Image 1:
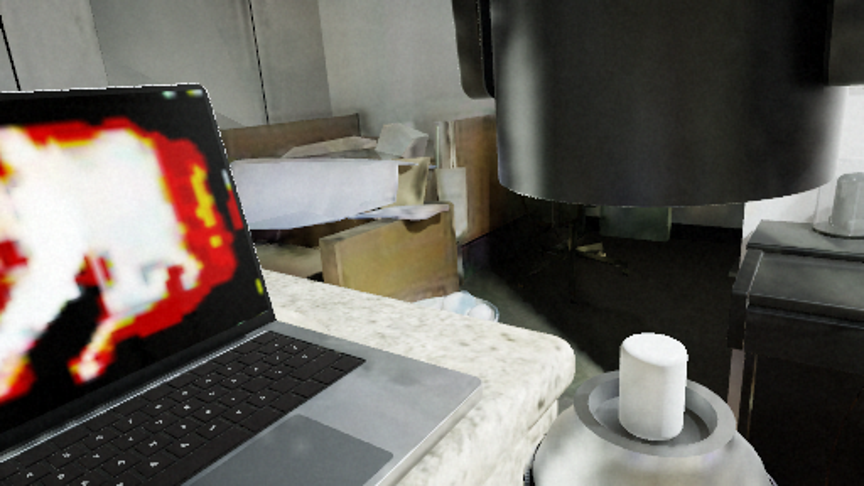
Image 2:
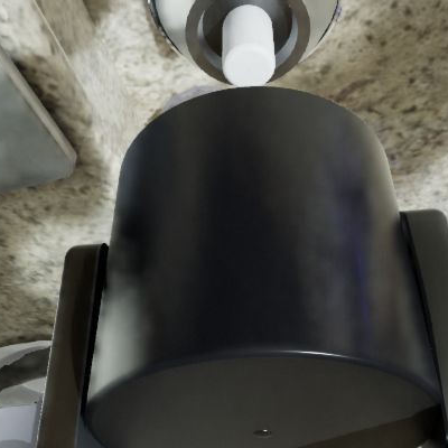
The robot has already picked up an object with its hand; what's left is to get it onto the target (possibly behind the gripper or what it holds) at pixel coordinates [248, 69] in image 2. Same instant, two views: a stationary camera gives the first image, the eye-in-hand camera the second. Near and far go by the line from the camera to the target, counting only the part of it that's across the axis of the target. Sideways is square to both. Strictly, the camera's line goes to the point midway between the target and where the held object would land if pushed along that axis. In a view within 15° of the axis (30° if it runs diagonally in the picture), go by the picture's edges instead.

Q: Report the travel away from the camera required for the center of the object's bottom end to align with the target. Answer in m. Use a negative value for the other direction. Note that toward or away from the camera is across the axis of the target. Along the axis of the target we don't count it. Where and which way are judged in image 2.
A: -0.0038
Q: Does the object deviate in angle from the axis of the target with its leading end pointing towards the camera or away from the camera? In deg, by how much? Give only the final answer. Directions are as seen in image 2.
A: Towards, 1.4 deg
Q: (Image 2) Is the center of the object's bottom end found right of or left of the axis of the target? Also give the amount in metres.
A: Right, 0.0001 m
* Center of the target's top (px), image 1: [652, 344]
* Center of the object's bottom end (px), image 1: [649, 170]
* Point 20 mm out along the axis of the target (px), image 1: [657, 245]
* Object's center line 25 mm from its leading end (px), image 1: [654, 13]
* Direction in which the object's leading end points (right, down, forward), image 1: [0.09, 0.95, 0.30]
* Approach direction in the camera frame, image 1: [0.08, 0.96, 0.28]
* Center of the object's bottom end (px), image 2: [252, 193]
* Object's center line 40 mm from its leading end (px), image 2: [259, 389]
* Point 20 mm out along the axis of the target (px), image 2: [250, 128]
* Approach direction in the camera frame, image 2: [0.01, -0.78, 0.62]
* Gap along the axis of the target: 0.0344 m
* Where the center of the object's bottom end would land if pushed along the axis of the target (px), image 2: [249, 83]
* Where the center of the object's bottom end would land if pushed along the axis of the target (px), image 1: [643, 351]
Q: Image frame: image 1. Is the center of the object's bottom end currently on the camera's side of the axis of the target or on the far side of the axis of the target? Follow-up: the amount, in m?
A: Camera's side, 0.0034 m
